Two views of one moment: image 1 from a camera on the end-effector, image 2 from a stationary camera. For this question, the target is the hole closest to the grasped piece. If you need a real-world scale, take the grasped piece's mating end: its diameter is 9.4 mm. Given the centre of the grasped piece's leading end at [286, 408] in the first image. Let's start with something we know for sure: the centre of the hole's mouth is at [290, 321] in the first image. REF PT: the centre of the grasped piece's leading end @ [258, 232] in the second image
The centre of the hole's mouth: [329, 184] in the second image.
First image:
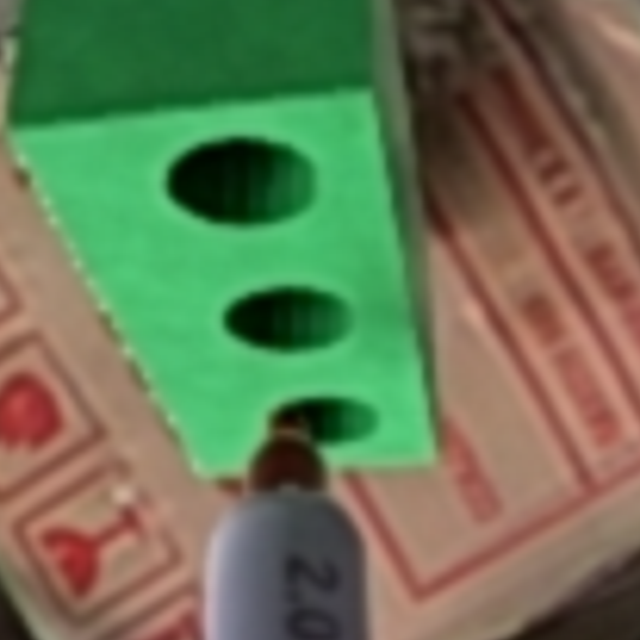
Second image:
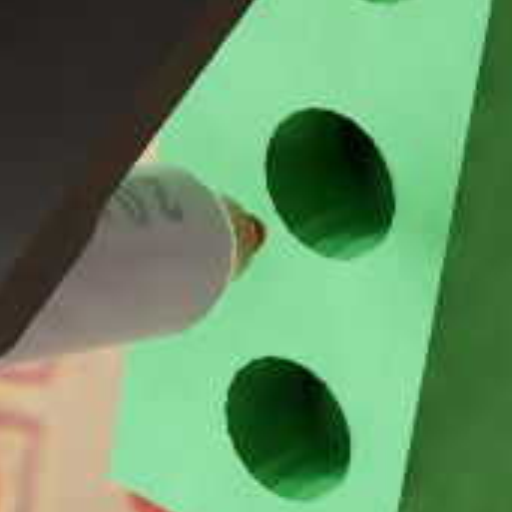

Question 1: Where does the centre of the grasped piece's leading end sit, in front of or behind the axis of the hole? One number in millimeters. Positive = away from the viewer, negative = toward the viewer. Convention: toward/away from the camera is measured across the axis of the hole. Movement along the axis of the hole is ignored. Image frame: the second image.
+1.8
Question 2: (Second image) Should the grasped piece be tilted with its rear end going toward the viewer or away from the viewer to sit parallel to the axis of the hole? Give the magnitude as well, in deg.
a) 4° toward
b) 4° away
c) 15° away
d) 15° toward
c
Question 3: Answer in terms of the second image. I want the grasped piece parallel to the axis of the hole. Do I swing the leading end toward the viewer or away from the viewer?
Toward
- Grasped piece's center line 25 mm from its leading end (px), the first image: [288, 594]
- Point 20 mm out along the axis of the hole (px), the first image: [289, 485]
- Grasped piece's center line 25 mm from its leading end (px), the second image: [124, 253]
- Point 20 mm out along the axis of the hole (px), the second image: [202, 252]
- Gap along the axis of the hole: 10.0 mm
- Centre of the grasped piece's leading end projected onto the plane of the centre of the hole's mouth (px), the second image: [320, 198]
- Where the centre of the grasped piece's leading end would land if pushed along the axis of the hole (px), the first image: [287, 329]
